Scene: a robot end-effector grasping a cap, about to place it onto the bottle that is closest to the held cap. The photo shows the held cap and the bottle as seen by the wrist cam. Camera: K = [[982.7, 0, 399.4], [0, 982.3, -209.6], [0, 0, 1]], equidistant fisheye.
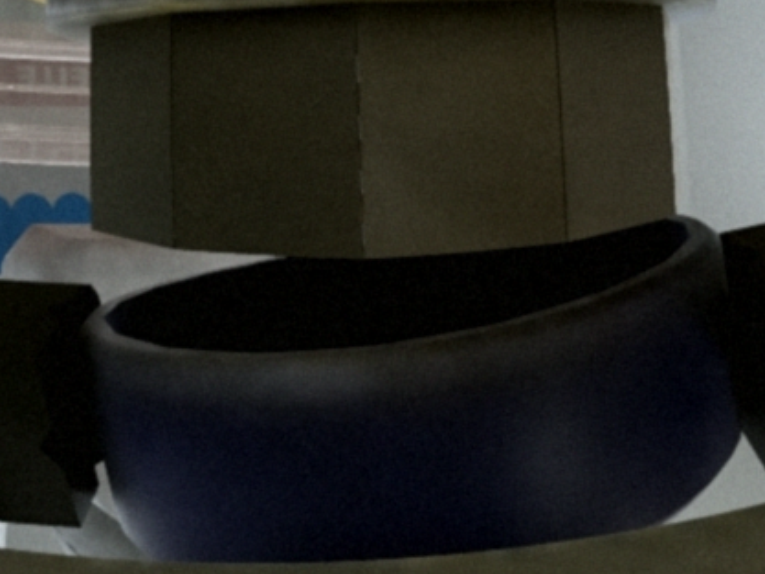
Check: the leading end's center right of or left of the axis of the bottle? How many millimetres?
right, 1 mm
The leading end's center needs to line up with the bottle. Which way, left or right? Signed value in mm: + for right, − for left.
-1
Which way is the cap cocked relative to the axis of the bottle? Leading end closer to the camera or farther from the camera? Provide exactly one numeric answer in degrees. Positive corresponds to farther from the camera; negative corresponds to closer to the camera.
-1
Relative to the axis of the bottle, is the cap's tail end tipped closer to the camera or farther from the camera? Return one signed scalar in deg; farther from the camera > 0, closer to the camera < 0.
1
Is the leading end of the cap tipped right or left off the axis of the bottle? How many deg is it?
left, 7°
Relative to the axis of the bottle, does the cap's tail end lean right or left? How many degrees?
right, 7°
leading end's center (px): [397, 275]
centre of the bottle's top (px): [389, 218]
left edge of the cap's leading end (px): [90, 306]
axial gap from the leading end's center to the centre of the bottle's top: 6 mm
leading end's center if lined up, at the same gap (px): [391, 281]
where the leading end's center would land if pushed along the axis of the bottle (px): [395, 214]
